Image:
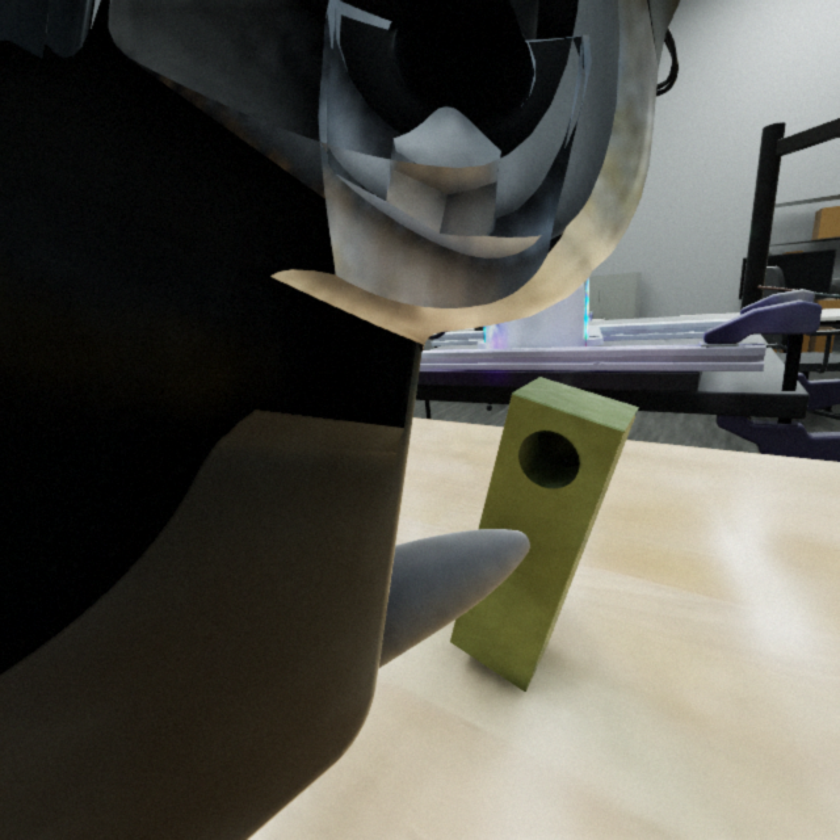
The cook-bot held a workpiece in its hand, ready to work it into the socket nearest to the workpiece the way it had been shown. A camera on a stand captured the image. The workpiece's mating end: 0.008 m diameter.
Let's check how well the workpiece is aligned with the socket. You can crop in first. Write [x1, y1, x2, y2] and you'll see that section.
[370, 380, 710, 720]
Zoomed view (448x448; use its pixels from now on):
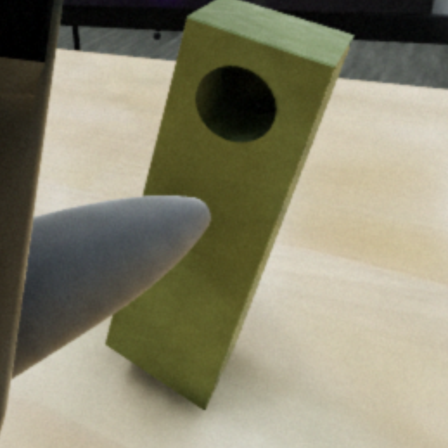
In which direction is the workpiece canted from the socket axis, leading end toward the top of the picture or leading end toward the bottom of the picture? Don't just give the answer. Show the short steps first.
Leading end at (196, 214)
30 mm back along its center line: (83, 265)
If it were straight, that would be at (77, 373)
The difference has a component of 91.6 px toward the top of the picture
At about 8.79 px/mm, that's 91.6 / 8.79 = 10.4 mm
Its rear end leans asin(10.4 / 30) = 20° that way, so its leading end points toward the bottom of the picture
=> Down
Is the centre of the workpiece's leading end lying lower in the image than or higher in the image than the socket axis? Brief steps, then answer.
Leading end at (196, 214), socket at (234, 104)
Gap along the axis ≈ 22.0 mm
Pushed straight in, it lands at (245, 148)
Its miss has a component of 40.6 px toward the bottom of the picture
Scale that way ≈ 5.58 px/mm
Offset = 40.6 / 5.58 = 7.3 mm
=> Lower
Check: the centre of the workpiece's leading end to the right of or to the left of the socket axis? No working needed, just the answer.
Right
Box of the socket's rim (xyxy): [195, 66, 275, 142]
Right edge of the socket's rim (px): (276, 113)
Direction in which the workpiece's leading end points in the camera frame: [0.53, 0.08, 0.84]
